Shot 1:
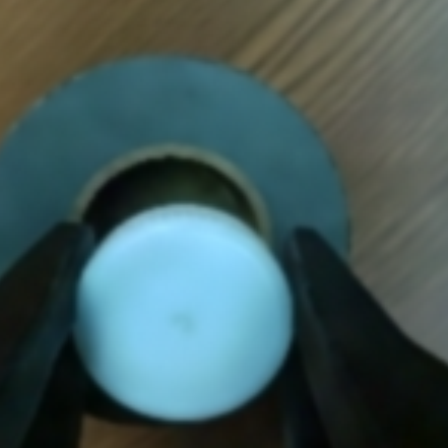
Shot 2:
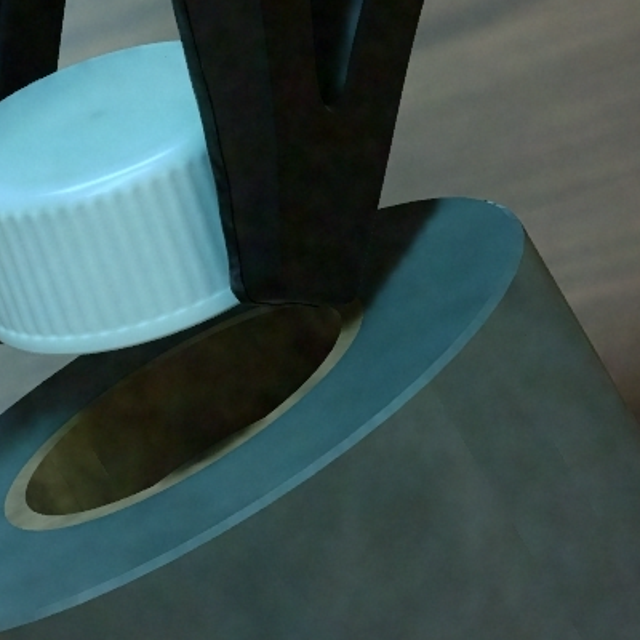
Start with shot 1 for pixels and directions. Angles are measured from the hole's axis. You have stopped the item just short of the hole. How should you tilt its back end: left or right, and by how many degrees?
Right, 14°
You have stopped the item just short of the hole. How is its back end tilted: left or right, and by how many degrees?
Left, 14°
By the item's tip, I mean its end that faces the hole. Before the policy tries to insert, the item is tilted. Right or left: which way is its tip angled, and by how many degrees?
Right, 14 degrees
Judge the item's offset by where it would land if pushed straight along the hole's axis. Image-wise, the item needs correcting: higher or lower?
Higher
